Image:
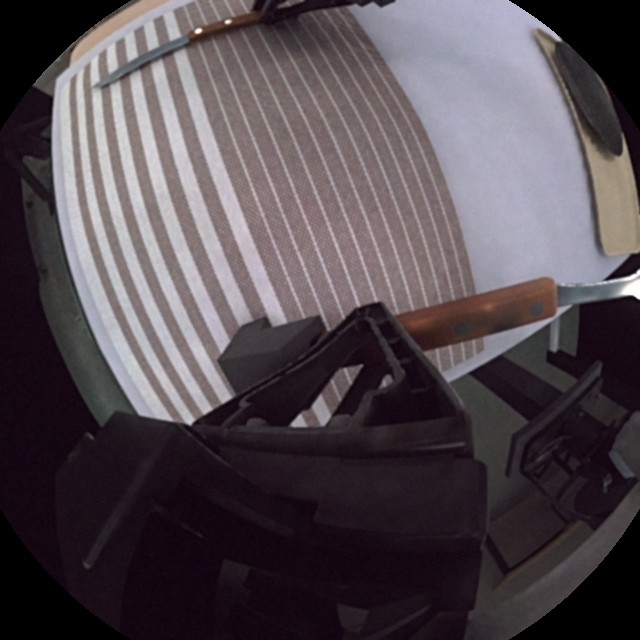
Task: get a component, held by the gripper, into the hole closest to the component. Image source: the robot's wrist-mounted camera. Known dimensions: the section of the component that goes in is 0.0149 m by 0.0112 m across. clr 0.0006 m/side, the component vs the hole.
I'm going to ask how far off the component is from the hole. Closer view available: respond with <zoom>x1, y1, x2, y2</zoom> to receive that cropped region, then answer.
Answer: <zoom>260, 250, 450, 440</zoom>
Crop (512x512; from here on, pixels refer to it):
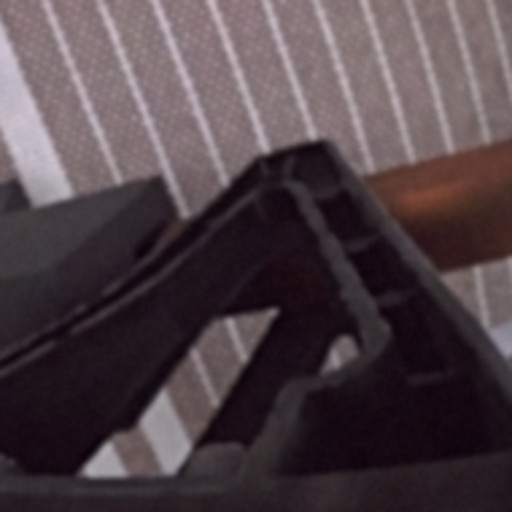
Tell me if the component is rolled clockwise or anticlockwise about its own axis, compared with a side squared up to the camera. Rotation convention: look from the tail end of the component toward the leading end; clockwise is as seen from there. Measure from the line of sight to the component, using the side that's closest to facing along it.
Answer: Anticlockwise
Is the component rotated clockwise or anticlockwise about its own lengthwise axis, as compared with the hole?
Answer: Anticlockwise
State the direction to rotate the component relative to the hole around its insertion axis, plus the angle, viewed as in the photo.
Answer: clockwise, 12°
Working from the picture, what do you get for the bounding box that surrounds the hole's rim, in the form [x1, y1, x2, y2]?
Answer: [131, 216, 199, 335]
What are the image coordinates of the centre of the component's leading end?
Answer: (174, 273)
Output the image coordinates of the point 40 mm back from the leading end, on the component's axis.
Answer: (412, 225)
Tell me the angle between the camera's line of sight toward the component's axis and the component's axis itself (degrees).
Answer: 57°
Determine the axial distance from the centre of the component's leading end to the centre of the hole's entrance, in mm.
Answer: 2.6 mm
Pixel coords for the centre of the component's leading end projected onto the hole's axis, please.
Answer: (180, 273)
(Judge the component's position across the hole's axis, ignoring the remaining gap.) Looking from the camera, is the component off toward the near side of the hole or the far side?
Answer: Near side
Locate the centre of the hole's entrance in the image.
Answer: (167, 275)
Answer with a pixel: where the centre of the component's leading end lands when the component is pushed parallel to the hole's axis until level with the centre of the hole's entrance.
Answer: (161, 275)
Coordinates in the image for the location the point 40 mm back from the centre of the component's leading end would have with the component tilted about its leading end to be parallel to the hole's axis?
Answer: (413, 230)
